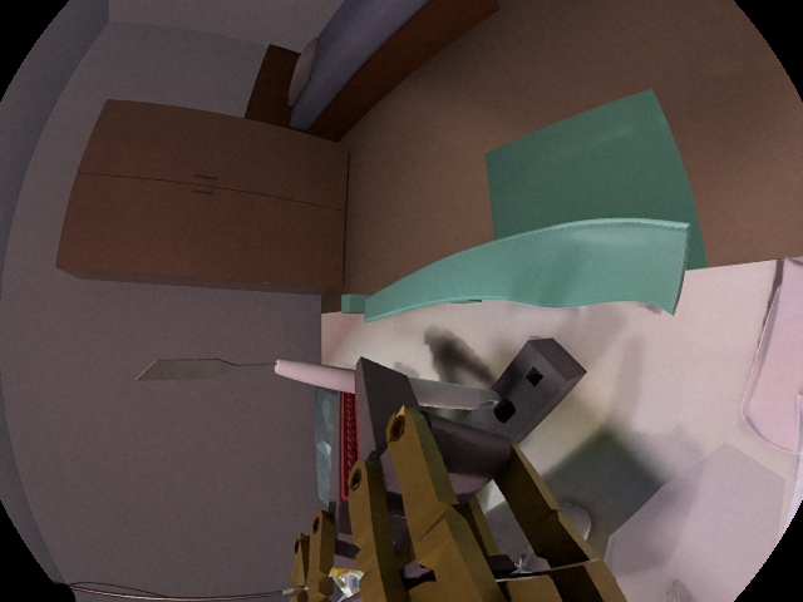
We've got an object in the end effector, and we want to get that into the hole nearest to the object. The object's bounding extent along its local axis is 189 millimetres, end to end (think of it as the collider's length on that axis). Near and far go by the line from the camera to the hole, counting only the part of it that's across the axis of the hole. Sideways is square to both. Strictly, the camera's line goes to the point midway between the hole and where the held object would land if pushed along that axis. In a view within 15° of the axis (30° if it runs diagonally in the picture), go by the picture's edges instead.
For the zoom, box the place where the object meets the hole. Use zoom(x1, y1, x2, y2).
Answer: zoom(400, 350, 530, 480)
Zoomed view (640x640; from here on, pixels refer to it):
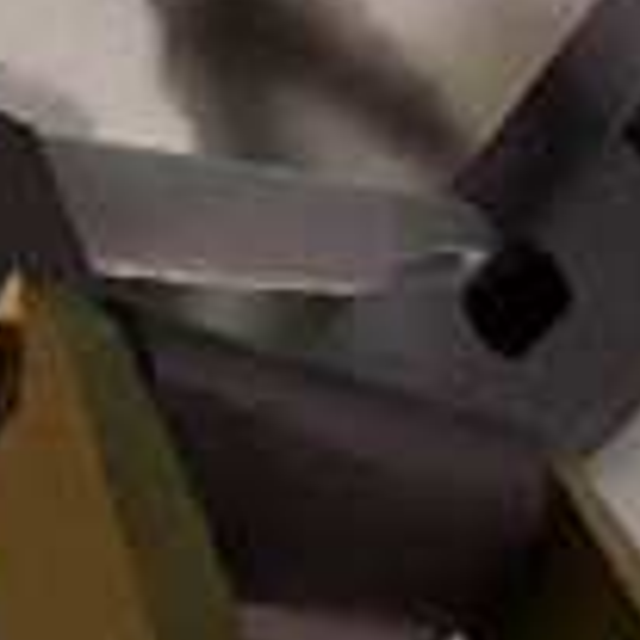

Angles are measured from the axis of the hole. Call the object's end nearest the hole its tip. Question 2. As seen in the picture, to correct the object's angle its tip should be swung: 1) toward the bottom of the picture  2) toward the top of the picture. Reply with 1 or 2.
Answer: 2

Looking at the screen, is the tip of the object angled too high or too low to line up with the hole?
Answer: Too low

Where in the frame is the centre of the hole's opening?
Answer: x=515, y=299

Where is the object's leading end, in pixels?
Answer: x=473, y=247

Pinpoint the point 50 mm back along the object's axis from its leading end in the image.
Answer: x=202, y=221

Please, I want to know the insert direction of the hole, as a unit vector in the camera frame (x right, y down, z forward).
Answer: [0.79, 0.06, 0.61]

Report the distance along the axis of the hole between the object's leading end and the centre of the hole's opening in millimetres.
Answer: 3.7 mm

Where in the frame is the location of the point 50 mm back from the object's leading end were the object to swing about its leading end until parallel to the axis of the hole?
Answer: x=203, y=327

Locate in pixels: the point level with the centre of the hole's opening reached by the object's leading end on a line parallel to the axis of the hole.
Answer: x=489, y=242

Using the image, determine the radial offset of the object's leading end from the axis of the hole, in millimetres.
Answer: 8.5 mm
